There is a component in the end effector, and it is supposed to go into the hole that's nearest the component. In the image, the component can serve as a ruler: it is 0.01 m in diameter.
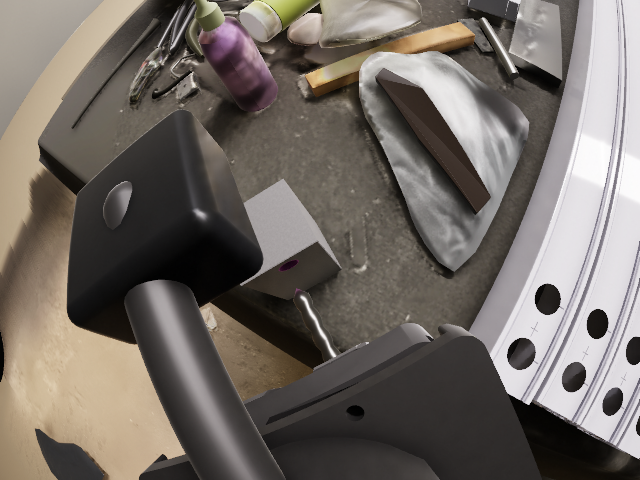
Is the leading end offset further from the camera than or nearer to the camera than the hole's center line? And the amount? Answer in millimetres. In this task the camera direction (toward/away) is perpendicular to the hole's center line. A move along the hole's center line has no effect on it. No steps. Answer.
0.0 mm
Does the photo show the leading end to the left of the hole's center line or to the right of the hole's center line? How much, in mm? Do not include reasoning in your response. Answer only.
1.9 mm left
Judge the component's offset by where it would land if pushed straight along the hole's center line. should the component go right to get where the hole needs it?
yes
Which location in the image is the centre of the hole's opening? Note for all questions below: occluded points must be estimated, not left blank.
[288, 265]
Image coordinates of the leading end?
[296, 288]
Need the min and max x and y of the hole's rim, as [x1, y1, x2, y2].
[279, 260, 297, 270]
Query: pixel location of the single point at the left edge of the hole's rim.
[279, 270]
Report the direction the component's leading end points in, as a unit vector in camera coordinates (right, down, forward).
[-0.46, -0.81, 0.36]
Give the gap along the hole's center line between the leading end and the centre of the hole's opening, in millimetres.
13.9
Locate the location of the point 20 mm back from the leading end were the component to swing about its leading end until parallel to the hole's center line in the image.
[312, 319]
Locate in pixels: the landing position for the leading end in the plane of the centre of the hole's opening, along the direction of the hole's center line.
[285, 267]
